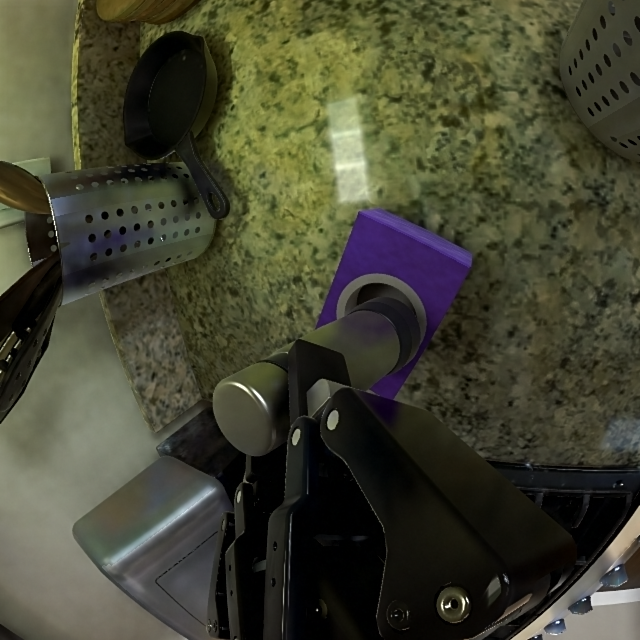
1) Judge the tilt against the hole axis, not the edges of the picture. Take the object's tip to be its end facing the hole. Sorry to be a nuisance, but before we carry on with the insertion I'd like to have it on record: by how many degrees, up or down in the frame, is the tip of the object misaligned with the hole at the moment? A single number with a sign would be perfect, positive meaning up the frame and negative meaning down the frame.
-9°

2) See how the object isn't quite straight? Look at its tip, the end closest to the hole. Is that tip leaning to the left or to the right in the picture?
Right

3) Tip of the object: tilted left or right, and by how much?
Right by 5°

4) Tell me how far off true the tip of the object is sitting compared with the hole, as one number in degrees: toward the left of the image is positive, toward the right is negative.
-5°

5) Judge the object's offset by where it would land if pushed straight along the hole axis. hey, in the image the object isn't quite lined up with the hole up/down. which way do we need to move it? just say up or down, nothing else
up

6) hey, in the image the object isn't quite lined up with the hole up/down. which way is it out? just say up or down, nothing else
down

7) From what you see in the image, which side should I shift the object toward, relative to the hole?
The left
